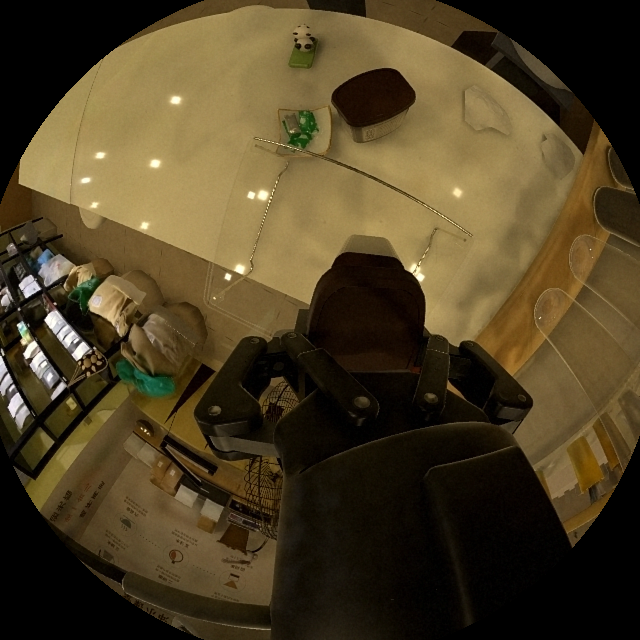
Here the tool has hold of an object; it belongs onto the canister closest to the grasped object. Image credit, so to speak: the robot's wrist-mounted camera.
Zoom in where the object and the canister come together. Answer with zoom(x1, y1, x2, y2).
zoom(210, 200, 470, 460)
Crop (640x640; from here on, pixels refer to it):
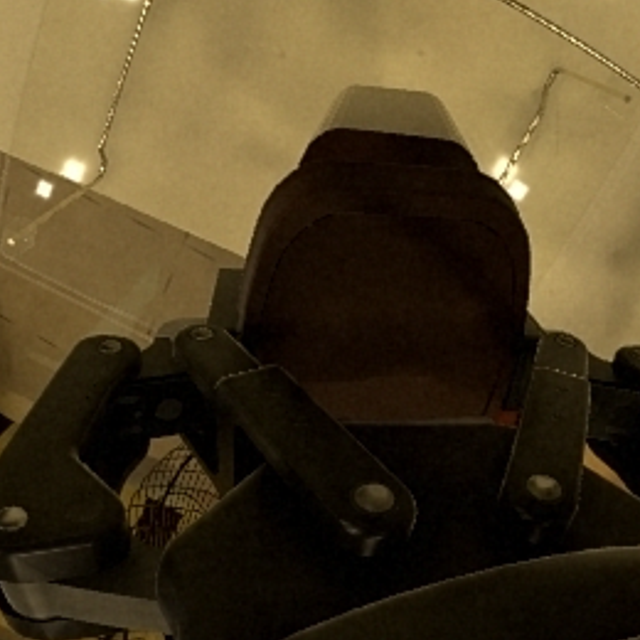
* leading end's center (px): [374, 347]
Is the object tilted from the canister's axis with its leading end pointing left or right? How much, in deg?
left, 10°
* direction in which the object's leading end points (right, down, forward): [0.01, -0.53, 0.85]
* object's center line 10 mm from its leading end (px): [380, 372]
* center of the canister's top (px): [379, 274]
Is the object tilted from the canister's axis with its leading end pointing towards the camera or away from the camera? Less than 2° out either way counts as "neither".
towards
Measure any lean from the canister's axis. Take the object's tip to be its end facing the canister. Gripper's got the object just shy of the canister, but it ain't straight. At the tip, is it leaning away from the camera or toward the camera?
Toward
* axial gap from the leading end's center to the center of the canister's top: 43.3 mm
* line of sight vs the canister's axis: 26°
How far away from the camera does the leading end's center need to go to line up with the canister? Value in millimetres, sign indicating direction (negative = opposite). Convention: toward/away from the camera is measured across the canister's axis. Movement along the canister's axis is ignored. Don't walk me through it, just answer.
0.3
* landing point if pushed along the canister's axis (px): [379, 273]
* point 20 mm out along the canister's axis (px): [377, 304]
